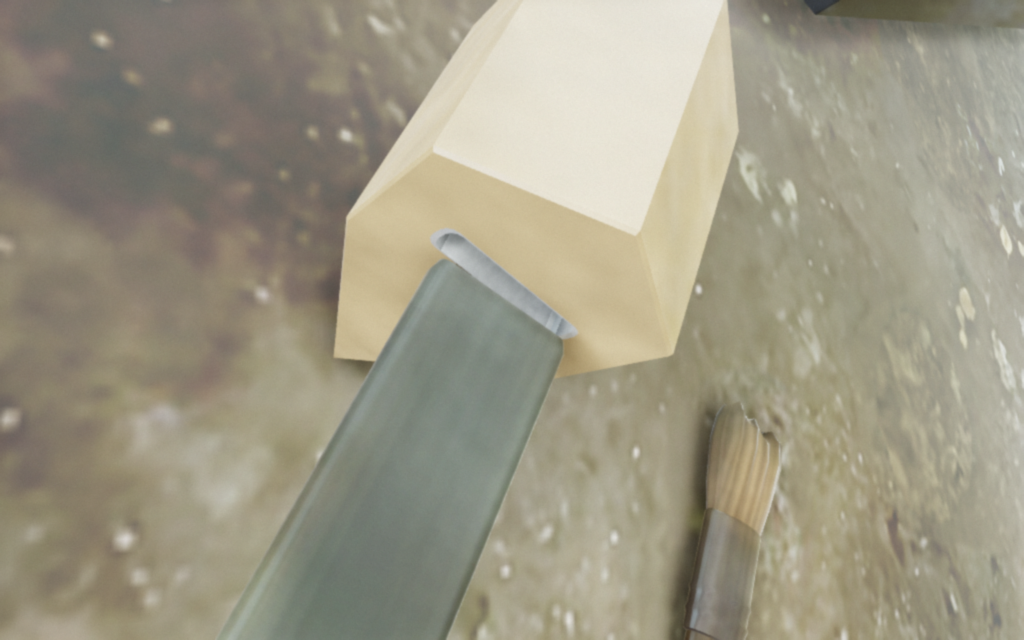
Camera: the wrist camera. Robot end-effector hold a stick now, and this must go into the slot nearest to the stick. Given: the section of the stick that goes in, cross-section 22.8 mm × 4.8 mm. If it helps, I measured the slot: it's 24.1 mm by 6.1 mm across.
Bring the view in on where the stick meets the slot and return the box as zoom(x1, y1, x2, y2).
zoom(120, 50, 710, 640)
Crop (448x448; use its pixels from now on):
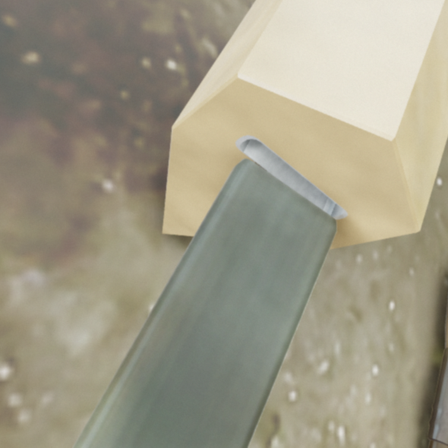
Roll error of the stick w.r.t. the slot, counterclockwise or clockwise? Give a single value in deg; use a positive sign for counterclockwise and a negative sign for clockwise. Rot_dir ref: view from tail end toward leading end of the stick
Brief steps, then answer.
Across its leading end, its midline runs from [240, 158] to [336, 225]
Matched to the slot, that would run from [243, 155] to [331, 226]
So it's rolled about 8° counterclockwise
Answer: 8
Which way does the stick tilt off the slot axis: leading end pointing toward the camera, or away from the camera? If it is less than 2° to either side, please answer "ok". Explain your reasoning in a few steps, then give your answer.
If it were straight, the stick would be seen about 61° from end-on
It's seen about 61° from end-on
Its tail end leans 61 - 61 = 0°
Answer: ok
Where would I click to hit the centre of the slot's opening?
[293, 180]
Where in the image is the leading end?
[289, 192]
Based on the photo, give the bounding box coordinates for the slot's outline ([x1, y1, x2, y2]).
[236, 136, 347, 218]
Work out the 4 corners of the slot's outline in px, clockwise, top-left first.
[236, 146], [253, 136], [347, 213], [327, 218]
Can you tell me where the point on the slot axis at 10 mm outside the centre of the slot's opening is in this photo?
[272, 224]
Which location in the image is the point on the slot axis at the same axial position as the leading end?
[288, 191]
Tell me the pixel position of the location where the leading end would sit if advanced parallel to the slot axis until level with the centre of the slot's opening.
[295, 181]
